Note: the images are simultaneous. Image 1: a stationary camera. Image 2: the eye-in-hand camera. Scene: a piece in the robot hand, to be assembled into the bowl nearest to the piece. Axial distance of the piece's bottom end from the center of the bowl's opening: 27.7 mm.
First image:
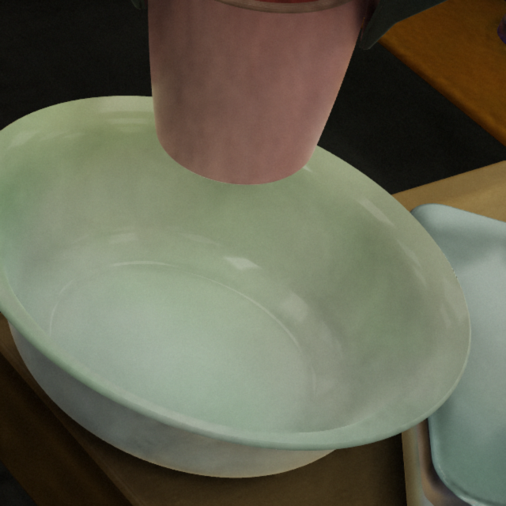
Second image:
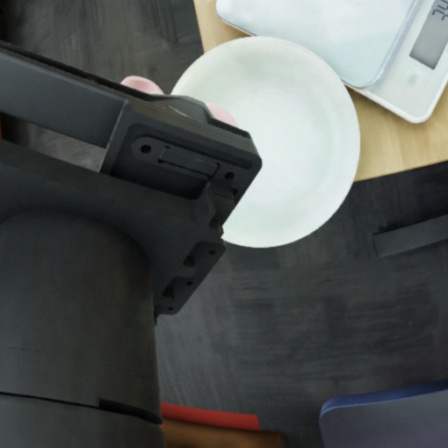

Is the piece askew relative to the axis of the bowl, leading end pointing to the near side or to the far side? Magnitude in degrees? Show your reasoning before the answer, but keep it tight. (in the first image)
If it were straight, the piece would be seen about 59° from end-on
It's seen about 53° from end-on
Its tail end leans 59 - 53 = 6° to the near side, so its leading end points to the far side
Answer: 6° to the far side
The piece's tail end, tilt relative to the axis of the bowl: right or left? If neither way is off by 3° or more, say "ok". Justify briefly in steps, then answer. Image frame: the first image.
Leading end at (235, 136)
30 mm back along its center line: (247, 53)
If it were straight, that would be at (266, 52)
The difference has a component of 17.3 px left
At about 3.51 px/mm, that's 17.3 / 3.51 = 4.9 mm
Its tail end leans asin(4.9 / 30) = 9° that way, so its leading end points right
Answer: left
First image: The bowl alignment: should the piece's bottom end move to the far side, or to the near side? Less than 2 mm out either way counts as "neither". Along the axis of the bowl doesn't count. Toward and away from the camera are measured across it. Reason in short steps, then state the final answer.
The first image: leading end at (235, 136), bowl at (225, 250)
The second image: leading end at (209, 137), bowl at (250, 142)
Let g be the gap along the axis, d the offset away from the first image's camera, and s the offset to the right in the first image
s ≈ -9.5 mm
In the first image it looks 32.5 mm out along the axis: 0.81 g + 0.58 d + 0.01 s = 32.5
In the second image it looks -5.2 mm across the axis (down is positive): -0.7 d - 0.72 s = -5.2
Solving: g = 27.9 mm, d = 17.2 mm
Answer: near side
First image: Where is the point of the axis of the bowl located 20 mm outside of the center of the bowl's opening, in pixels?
(245, 198)
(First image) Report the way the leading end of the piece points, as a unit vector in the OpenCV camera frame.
[-0.13, 0.74, 0.66]
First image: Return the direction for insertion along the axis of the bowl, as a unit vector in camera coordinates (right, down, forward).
[-0.31, 0.76, 0.58]
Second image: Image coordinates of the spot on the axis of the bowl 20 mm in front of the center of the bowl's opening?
(240, 143)
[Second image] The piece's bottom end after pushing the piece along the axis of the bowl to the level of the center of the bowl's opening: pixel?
(226, 136)
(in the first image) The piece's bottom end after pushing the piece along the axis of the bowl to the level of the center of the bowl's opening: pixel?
(207, 208)
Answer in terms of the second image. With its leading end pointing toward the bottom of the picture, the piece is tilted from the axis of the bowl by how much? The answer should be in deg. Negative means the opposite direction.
-11
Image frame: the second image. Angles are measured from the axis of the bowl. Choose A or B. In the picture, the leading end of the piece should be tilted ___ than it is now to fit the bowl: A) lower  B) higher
A
